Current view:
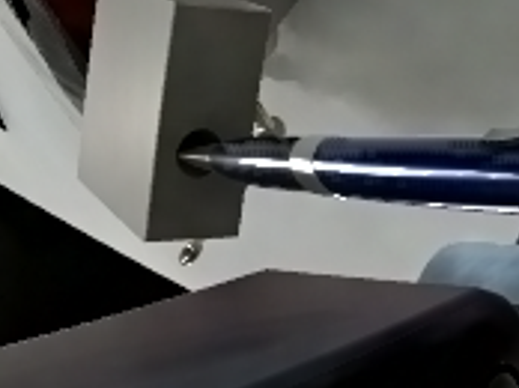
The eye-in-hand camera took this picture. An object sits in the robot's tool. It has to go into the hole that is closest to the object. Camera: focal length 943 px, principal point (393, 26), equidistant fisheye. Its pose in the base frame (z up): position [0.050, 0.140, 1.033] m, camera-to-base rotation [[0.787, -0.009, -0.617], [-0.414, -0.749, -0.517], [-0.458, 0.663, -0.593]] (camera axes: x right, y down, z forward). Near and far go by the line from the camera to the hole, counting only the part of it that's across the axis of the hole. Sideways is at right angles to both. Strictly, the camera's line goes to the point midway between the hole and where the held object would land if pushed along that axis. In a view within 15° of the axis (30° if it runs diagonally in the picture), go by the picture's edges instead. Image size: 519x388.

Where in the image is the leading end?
(182, 155)
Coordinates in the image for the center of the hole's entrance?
(199, 153)
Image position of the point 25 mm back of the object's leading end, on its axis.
(248, 160)
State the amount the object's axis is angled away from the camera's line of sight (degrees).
31
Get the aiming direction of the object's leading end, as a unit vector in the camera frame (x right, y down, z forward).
[-0.69, 0.07, 0.72]
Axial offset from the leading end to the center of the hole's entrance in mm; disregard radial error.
2.2 mm
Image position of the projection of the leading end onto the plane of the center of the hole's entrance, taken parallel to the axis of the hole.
(177, 152)
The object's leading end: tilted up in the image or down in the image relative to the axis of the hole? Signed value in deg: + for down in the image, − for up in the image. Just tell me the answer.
15
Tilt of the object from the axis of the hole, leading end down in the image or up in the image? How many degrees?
15° down
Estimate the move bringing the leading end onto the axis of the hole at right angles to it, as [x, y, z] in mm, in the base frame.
[1.1, -4.0, -3.6]
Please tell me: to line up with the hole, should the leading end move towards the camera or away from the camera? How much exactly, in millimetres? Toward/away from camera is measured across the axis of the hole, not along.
4.8 mm away
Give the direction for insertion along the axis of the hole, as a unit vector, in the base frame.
[-0.95, 0.00, -0.30]
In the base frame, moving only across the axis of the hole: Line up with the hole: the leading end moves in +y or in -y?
-y
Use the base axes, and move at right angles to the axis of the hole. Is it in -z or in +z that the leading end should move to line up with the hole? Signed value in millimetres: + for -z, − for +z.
3.6
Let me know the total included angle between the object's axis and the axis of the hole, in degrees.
16
